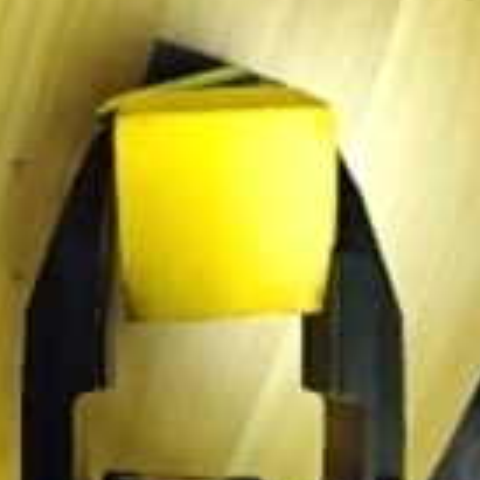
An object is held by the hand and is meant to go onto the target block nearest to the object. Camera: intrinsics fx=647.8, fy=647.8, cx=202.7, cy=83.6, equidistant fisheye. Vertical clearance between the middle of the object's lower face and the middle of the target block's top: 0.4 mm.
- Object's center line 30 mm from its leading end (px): (224, 204)
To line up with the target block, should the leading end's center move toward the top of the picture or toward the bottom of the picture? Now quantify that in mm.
Down, 1 mm
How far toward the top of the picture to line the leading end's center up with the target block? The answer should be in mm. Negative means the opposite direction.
-1
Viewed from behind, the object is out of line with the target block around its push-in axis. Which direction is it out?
Clockwise
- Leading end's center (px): (215, 171)
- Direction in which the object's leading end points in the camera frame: [-0.04, -0.07, 1.00]
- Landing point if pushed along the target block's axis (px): (215, 171)
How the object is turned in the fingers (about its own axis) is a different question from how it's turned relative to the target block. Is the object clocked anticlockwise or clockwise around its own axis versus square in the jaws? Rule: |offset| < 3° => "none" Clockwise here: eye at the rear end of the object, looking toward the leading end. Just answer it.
Anticlockwise
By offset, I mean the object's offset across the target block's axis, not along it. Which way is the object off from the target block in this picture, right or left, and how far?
Right, 4 mm
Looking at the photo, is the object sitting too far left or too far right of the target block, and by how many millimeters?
Too far right, 4 mm
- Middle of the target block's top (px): (196, 173)
